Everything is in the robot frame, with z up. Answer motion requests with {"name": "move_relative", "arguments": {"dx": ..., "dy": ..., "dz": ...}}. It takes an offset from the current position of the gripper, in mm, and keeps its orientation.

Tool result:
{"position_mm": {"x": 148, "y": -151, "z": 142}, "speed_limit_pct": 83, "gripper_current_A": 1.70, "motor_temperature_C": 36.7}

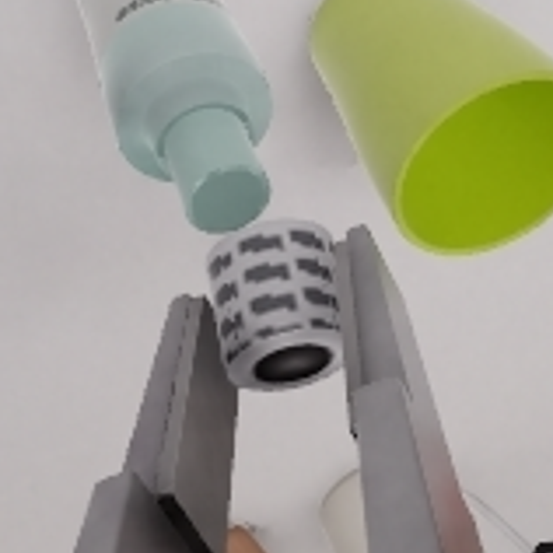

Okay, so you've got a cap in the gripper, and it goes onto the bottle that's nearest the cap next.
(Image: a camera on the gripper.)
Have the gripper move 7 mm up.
{"name": "move_relative", "arguments": {"dx": 0, "dy": 0, "dz": 7}}
